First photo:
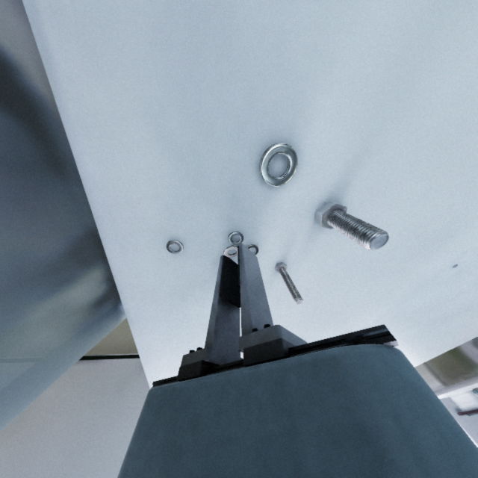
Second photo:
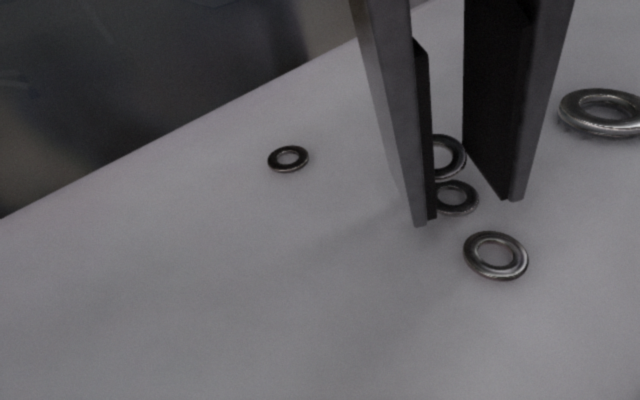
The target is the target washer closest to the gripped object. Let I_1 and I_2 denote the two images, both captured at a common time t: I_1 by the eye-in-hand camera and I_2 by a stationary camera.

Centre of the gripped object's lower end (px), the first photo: x=232, y=251
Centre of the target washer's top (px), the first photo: x=235, y=239
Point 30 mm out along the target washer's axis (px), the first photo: x=238, y=253
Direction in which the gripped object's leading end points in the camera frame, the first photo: [-0.18, -0.74, 0.65]
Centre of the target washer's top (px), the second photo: x=451, y=195
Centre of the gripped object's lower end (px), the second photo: x=436, y=158
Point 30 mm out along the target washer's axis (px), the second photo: x=463, y=127
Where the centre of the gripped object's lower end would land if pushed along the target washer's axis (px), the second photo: x=431, y=197
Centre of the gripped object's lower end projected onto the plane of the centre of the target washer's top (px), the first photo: x=230, y=242

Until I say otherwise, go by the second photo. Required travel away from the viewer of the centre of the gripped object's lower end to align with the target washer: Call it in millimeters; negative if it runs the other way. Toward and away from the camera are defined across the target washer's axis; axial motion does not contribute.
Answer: 2.8

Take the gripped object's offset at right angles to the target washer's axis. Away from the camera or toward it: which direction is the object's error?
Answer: Toward the camera.

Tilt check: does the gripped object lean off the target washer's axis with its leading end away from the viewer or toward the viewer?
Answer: Away

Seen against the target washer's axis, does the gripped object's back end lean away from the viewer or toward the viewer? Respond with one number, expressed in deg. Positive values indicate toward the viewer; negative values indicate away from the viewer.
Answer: 18

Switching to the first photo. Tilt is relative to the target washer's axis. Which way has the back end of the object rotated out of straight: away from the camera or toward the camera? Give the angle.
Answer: Away from the camera, 18°

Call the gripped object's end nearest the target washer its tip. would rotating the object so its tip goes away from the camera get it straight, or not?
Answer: yes
